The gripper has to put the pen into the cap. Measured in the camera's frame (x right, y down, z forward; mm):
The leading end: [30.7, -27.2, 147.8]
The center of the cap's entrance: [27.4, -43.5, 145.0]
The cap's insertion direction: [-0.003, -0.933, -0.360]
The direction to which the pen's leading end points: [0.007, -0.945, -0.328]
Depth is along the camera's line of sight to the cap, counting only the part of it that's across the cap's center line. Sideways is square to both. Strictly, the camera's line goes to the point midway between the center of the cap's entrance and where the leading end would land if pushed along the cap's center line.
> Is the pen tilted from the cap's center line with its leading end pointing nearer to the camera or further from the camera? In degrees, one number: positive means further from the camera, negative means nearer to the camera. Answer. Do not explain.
2
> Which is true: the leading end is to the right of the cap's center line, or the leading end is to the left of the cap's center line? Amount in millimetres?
right, 4 mm
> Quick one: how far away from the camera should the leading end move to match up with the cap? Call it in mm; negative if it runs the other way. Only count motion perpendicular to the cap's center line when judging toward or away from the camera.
3
